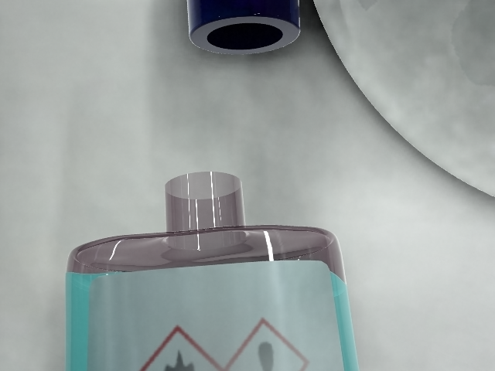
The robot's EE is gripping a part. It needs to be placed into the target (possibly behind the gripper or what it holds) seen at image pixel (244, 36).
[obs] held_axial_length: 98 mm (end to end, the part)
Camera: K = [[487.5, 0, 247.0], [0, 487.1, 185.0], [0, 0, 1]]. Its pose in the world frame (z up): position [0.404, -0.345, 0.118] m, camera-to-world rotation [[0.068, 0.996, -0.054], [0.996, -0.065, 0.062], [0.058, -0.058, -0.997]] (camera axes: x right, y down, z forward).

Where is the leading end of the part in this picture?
(203, 186)
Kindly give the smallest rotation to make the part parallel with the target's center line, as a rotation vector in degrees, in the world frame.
[0, 17, -1]
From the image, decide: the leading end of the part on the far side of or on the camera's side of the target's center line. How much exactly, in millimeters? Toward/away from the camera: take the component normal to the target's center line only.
Camera's side, 0.8 mm
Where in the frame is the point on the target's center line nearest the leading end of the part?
(255, 183)
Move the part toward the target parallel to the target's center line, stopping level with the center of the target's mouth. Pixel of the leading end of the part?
(193, 38)
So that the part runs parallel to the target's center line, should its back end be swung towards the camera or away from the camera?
Away
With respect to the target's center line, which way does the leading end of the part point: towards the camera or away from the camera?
Away
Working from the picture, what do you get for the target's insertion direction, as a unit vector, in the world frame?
[-1.00, 0.00, 0.00]
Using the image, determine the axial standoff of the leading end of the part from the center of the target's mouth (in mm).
29.5 mm
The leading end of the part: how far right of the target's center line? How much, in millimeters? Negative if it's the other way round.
-10.1
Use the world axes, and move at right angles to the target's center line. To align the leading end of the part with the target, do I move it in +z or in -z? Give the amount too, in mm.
-z, 0.5 mm
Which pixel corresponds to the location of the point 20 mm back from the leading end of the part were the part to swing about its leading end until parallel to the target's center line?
(209, 289)
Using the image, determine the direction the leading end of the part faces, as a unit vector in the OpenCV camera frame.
[-0.09, -0.93, 0.35]
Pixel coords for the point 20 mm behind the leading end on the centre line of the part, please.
(210, 289)
